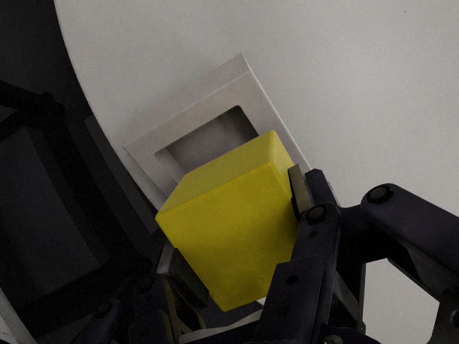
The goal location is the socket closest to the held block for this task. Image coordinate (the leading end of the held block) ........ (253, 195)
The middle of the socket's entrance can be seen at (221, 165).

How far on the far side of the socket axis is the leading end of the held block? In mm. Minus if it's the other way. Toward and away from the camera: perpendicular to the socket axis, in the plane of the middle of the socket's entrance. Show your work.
Leading end at (253, 195), socket at (221, 165)
Gap along the axis ≈ 21.4 mm
Pushed straight in, it lands at (246, 171)
Its miss has a component of 10.9 px further from the camera
Scale that way ≈ 1.57 px/mm
Offset = 10.9 / 1.57 = 6.9 mm
So: 6.9
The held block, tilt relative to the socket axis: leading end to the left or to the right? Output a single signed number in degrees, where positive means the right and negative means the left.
10
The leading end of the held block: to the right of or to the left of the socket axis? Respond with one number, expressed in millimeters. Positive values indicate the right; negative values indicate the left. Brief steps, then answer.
Leading end at (253, 195), socket at (221, 165)
Gap along the axis ≈ 21.4 mm
Pushed straight in, it lands at (246, 171)
Its miss has a component of 23.0 px to the right
Scale that way ≈ 1.92 px/mm
Offset = 23.0 / 1.92 = 12.0 mm
So: 12.0
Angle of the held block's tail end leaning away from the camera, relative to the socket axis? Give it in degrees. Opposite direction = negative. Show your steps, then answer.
Leading end at (253, 195)
30 mm back along its center line: (249, 223)
If it were straight, that would be at (266, 238)
The difference has a component of 15.3 px nearer to the camera
At about 1.69 px/mm, that's 15.3 / 1.69 = 9.1 mm
Its tail end leans asin(9.1 / 30) = 18° that way, so its leading end points further from the camera
So: -18
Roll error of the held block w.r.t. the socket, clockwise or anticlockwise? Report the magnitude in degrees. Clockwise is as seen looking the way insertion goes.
clockwise, 1 degree
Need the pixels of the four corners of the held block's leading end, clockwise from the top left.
(183, 174), (273, 127), (323, 214), (235, 254)
